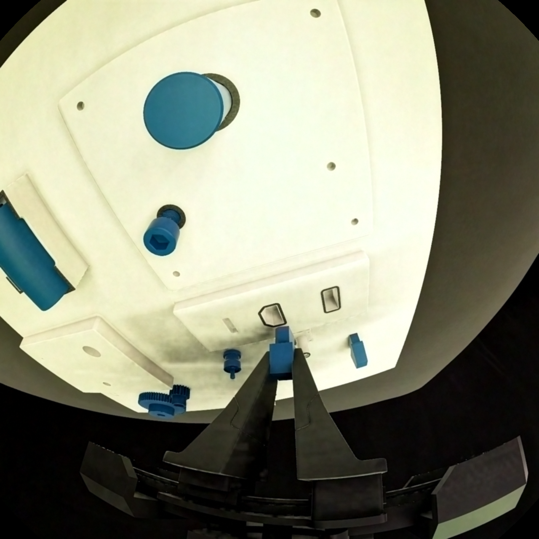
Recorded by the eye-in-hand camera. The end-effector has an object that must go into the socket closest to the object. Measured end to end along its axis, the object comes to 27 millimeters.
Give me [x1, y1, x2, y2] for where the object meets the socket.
[210, 270, 340, 400]
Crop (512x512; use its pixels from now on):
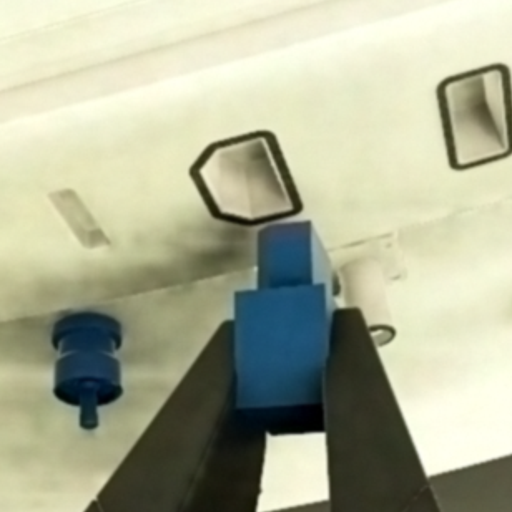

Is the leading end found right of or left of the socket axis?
Right

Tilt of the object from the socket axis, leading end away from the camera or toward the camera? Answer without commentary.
Toward

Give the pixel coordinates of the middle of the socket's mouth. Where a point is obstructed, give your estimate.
x=245, y=183

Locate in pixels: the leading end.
x=294, y=244

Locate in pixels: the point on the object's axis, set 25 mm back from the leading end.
x=298, y=410

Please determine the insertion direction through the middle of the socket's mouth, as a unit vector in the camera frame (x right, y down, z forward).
[-0.11, -0.65, 0.75]

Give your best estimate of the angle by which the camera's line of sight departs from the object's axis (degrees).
68 degrees

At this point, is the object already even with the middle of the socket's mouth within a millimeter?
No

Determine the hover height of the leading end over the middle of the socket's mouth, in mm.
12 mm

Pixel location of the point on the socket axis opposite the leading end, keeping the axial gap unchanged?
x=255, y=249

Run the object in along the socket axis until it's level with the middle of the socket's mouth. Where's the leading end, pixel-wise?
x=282, y=179
